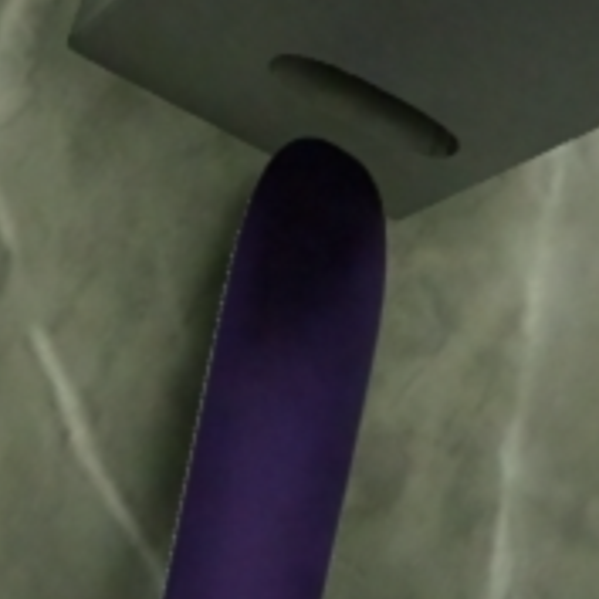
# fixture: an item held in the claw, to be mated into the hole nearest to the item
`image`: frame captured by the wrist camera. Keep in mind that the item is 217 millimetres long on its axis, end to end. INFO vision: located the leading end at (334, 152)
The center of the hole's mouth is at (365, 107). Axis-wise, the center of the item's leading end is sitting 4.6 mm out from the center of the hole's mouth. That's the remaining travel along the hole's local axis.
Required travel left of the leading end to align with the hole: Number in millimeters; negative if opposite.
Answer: -1.7

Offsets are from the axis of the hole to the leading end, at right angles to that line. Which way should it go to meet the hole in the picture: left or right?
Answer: Right

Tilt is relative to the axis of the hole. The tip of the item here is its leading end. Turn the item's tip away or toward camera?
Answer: toward

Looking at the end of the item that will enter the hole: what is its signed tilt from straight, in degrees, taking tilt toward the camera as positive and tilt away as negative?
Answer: -12°

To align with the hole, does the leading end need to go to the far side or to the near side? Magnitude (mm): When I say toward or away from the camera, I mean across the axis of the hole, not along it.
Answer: Near side, 2.6 mm

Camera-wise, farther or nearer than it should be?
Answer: Farther

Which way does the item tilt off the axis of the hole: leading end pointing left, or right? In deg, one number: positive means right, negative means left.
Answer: -4

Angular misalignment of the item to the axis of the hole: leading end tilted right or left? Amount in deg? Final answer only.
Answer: Left, 4°
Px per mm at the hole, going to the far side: 4.7
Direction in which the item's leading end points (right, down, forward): [0.21, -0.87, 0.45]
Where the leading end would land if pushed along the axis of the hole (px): (346, 114)
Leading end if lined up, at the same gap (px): (353, 145)
